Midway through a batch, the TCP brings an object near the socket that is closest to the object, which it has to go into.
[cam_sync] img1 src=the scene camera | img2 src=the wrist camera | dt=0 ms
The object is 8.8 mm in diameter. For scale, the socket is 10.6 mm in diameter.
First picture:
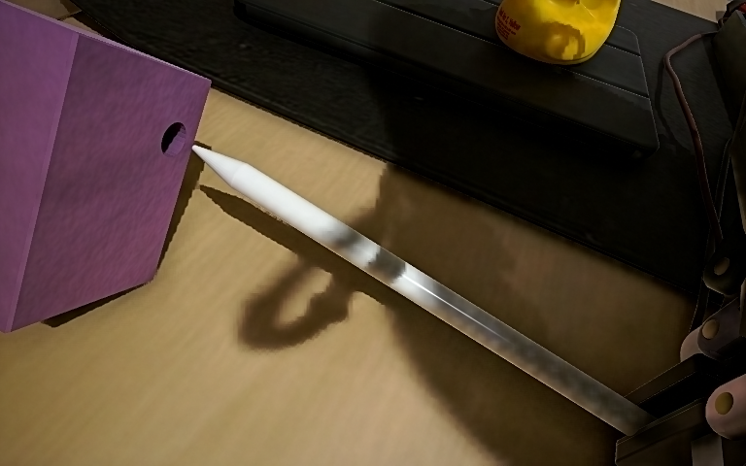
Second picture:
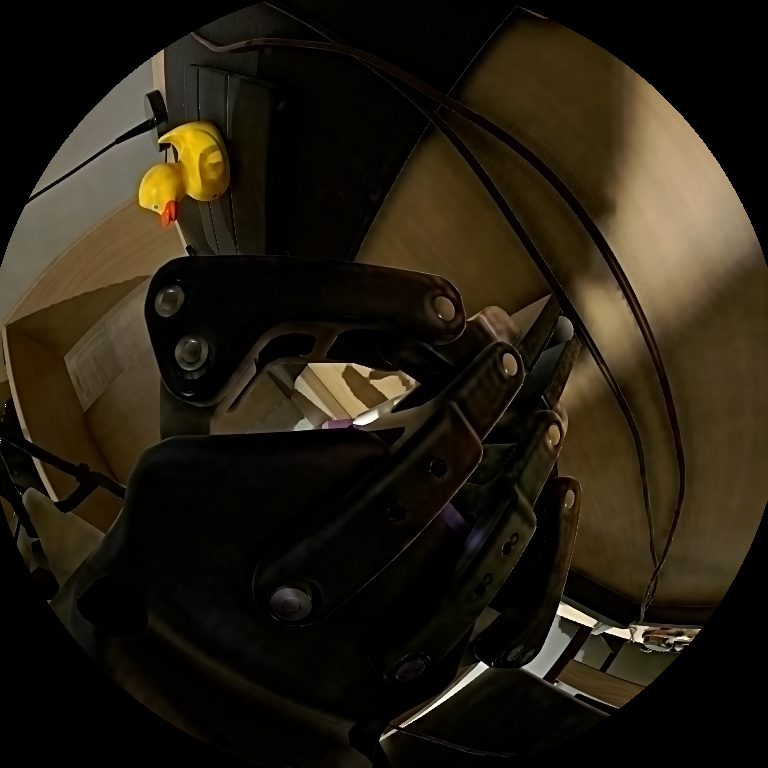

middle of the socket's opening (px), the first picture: [174, 140]
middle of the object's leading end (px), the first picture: [192, 146]
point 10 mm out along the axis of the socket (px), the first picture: [204, 152]
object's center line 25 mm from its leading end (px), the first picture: [262, 190]
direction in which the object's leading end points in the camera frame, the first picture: [-0.85, -0.53, 0.03]
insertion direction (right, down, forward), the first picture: [-0.91, -0.39, 0.12]
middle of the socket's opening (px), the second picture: [352, 431]
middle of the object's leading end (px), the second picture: [353, 422]
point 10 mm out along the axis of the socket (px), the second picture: [355, 430]
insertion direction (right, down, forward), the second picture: [-0.33, 0.23, 0.92]
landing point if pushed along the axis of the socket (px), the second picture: [352, 423]
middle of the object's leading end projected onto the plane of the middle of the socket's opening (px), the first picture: [186, 144]

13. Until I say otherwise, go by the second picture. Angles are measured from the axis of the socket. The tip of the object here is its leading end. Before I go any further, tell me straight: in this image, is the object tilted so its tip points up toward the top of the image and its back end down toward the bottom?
No

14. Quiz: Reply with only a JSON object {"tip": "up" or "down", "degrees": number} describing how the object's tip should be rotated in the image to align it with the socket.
{"tip": "up", "degrees": 4}

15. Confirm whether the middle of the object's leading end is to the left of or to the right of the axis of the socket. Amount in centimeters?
0.00 cm

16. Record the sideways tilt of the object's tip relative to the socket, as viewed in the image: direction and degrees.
Left, 9°

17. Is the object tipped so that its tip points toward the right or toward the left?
Its tip points toward the left.

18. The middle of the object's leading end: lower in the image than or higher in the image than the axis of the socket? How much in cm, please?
0.65 cm higher

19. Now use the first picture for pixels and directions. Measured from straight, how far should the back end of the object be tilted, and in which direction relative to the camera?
5°, toward the camera

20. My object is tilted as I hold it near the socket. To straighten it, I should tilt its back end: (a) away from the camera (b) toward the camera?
b

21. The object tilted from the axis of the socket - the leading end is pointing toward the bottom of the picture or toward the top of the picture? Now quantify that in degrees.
9° up

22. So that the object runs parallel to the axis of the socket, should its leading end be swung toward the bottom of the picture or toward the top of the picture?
down
